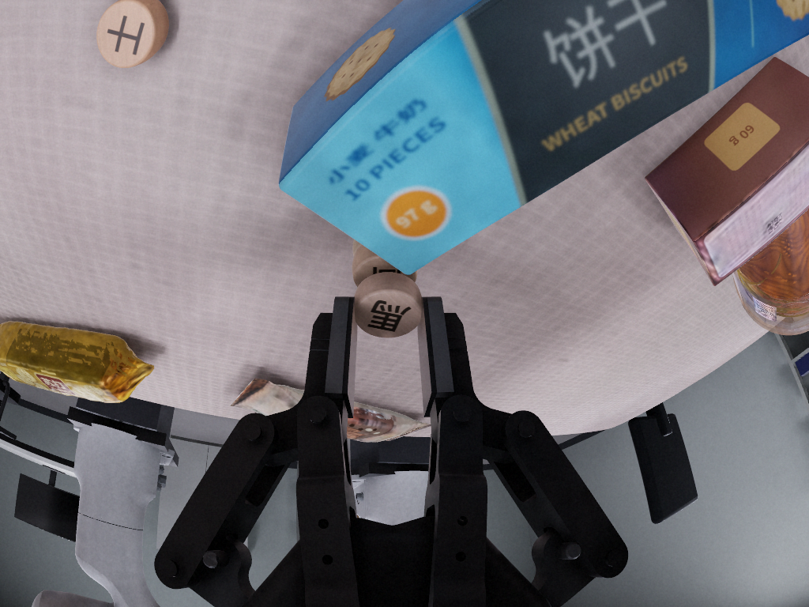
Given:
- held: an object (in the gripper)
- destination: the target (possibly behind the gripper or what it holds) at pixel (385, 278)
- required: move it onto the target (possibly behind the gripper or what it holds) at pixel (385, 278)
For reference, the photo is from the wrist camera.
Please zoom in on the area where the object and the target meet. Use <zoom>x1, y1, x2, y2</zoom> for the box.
<zoom>320, 230, 460, 370</zoom>
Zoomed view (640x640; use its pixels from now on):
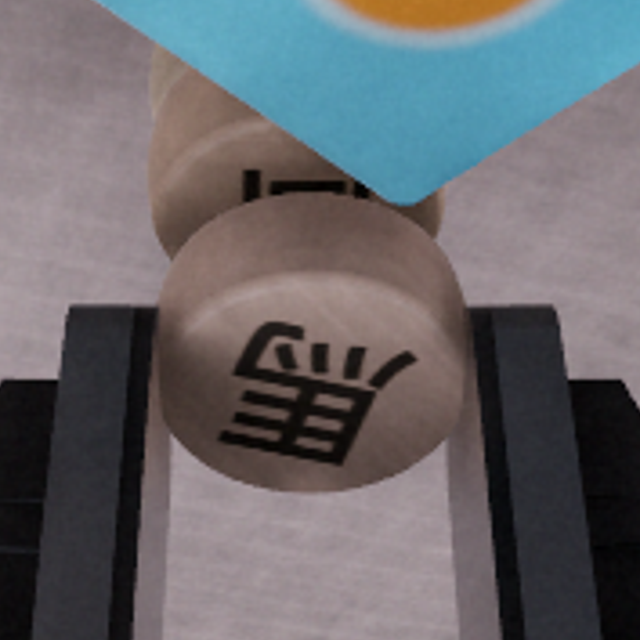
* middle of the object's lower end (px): (310, 303)
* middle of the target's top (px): (299, 221)
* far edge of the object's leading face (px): (315, 407)
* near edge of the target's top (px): (293, 117)
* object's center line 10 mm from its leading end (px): (311, 391)
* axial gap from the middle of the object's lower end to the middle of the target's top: 7 mm
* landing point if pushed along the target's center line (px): (306, 241)
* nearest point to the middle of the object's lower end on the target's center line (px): (302, 283)
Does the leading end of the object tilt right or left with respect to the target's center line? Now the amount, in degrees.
2° right
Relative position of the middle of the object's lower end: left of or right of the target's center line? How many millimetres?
1 mm right
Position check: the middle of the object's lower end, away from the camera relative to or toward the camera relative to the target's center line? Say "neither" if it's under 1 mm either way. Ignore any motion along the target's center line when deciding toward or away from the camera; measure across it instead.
away
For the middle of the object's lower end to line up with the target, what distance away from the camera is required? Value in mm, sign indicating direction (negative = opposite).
-3
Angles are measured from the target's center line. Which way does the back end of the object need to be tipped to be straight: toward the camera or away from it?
The back end needs to be tipped away from the camera.
